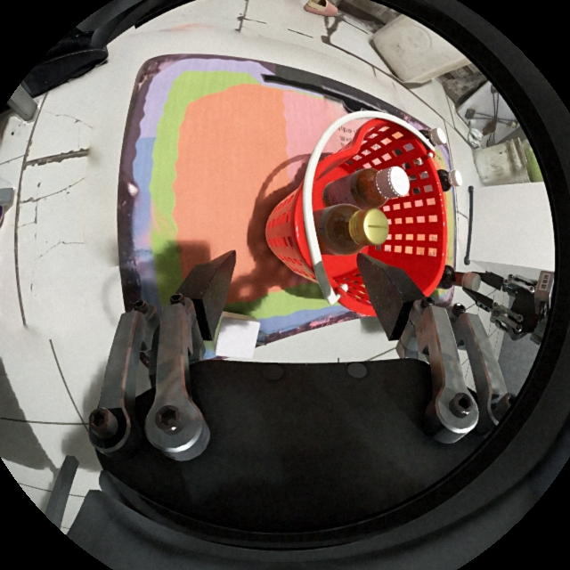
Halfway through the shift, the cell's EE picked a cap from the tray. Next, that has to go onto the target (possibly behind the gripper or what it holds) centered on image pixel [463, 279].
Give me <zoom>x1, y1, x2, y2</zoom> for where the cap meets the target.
<zoom>420, 230, 520, 330</zoom>
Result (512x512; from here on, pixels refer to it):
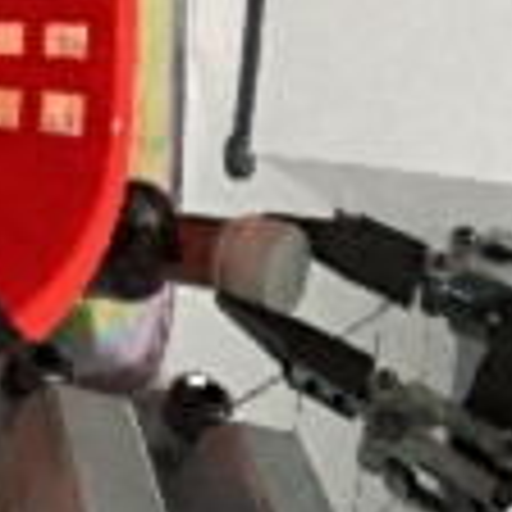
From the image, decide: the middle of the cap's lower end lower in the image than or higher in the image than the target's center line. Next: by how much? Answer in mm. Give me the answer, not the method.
Lower, 1.7 mm
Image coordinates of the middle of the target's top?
(223, 254)
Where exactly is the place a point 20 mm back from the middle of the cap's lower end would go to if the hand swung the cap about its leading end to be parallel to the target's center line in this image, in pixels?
(289, 270)
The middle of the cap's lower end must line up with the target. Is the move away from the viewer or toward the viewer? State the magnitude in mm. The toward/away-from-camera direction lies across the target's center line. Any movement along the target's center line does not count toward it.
Unclear from this view: probably between 13.0 mm toward and 4.0 mm away. I'd look again from closer, or from another side.
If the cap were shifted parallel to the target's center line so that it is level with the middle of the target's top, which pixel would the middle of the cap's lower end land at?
(221, 259)
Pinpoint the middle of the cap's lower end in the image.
(236, 262)
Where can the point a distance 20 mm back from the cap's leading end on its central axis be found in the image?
(285, 275)
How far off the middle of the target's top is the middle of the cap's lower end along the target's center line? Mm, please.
5.9 mm
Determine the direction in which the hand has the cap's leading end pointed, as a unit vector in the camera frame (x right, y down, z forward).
[-0.23, -0.22, 0.95]
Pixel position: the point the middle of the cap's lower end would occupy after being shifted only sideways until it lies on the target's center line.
(238, 256)
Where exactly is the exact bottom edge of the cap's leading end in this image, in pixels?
(227, 310)
